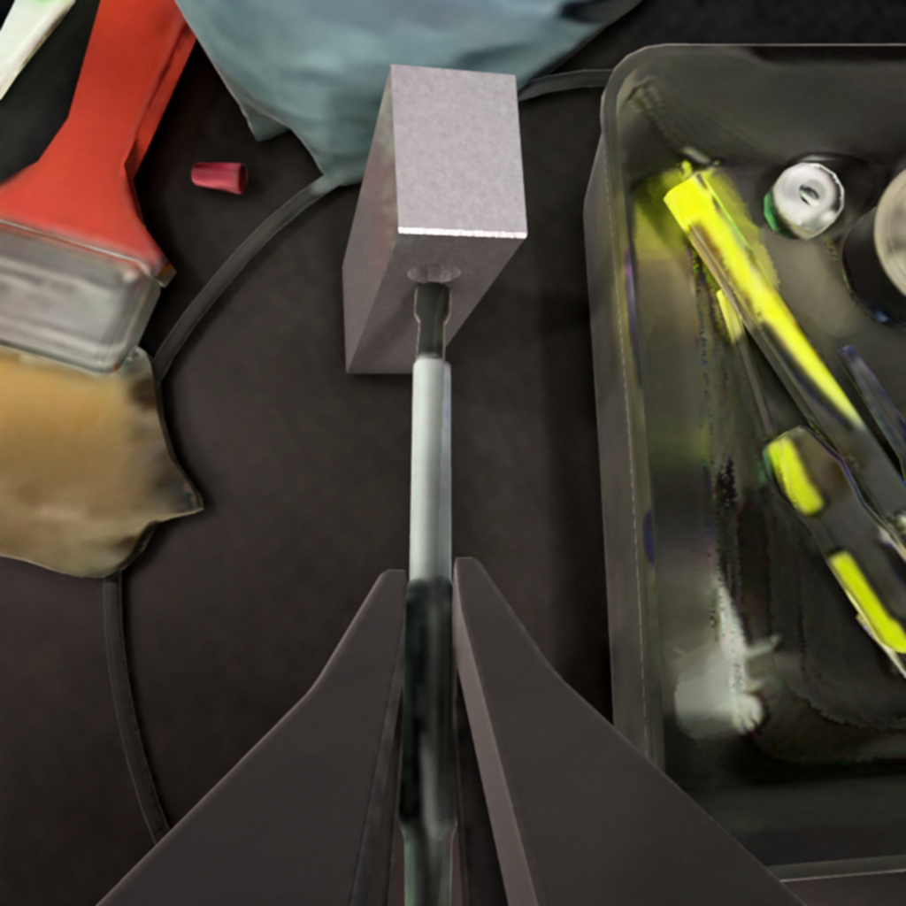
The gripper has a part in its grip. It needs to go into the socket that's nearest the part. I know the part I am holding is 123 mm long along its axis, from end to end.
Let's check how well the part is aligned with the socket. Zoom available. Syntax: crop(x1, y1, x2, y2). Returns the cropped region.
crop(320, 240, 580, 500)
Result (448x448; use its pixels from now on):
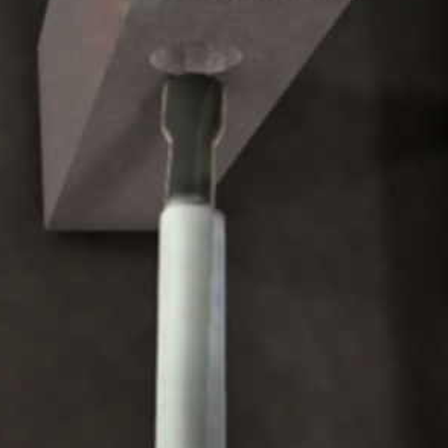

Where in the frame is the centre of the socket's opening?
(195, 58)

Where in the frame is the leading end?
(194, 84)

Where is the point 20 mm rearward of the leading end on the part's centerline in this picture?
(193, 271)

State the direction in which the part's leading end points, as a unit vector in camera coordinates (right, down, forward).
[0.00, -0.93, 0.36]

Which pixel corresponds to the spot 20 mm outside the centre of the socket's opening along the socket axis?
(207, 264)

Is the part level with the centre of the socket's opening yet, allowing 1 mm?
Yes

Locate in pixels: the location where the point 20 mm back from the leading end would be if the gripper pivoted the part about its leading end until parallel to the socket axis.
(205, 285)

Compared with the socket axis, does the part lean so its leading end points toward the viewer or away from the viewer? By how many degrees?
12° away

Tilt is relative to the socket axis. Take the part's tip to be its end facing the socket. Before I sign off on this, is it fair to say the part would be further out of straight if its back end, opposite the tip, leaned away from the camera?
No

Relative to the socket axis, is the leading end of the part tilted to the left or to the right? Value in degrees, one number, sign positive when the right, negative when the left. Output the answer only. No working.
+3

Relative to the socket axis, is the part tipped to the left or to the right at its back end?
Left

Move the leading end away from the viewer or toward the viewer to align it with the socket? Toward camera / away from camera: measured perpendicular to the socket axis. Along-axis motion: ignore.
Toward

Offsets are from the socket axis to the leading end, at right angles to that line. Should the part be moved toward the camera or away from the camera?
toward the camera
